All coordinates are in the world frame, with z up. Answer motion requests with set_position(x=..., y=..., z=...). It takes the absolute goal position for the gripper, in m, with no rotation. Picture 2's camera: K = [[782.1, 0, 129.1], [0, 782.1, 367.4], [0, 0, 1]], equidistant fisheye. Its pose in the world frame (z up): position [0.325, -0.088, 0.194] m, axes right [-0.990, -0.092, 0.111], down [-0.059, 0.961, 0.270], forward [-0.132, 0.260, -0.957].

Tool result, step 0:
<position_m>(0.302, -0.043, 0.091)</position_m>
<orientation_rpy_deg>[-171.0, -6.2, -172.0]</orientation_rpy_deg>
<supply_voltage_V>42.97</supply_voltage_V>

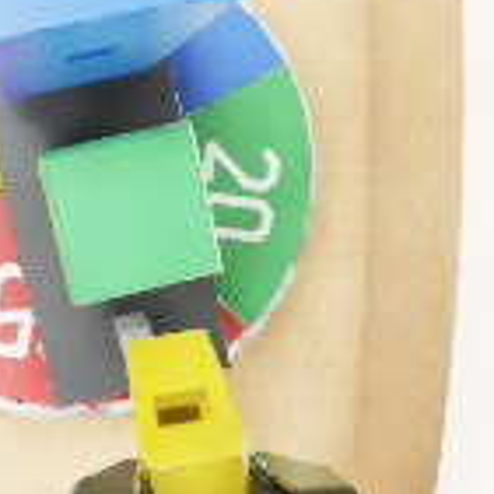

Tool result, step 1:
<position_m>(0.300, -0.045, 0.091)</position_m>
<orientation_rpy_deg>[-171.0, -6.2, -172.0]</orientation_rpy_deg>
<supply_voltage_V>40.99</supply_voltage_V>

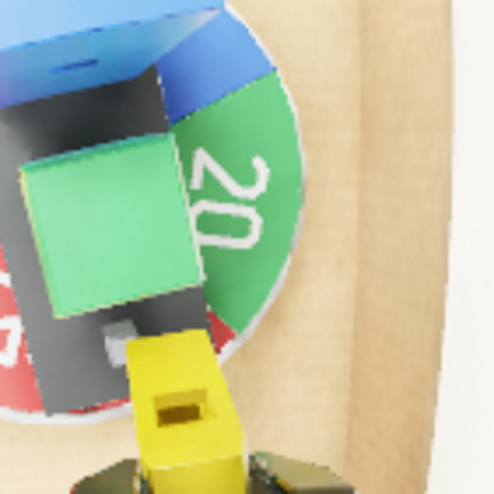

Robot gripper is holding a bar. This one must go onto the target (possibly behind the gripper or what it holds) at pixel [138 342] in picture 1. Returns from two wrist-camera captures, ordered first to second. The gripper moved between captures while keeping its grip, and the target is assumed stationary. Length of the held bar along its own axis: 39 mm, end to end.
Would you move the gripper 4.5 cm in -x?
set_position(x=0.255, y=-0.045, z=0.091)
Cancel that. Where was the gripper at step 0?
(0.302, -0.043, 0.091)
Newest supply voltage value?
40.99 V
